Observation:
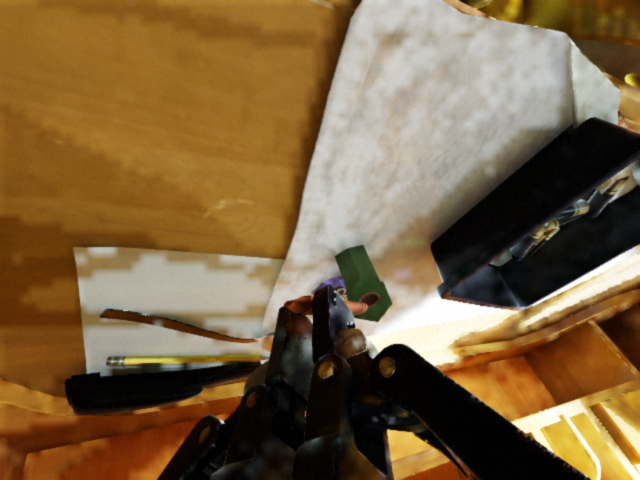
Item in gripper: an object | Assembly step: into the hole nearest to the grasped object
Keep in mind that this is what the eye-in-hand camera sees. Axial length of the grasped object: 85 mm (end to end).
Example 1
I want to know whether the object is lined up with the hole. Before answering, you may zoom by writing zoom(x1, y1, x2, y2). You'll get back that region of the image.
zoom(310, 250, 410, 350)
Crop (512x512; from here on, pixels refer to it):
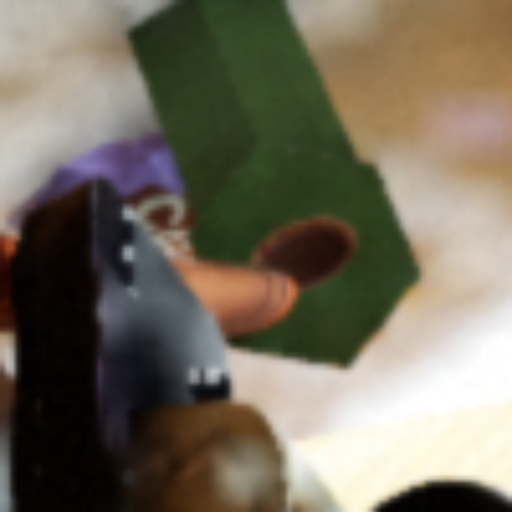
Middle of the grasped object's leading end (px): (253, 303)
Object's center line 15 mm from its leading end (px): (210, 300)
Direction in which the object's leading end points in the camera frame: [0.43, 0.22, 0.87]
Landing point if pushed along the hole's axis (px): (257, 303)
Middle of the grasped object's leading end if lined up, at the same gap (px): (300, 251)
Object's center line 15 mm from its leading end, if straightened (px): (246, 302)
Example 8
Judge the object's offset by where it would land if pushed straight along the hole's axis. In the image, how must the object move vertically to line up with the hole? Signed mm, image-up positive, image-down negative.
+6.1 mm
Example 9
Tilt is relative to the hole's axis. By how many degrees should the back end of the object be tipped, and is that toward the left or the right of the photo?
16°, toward the right.
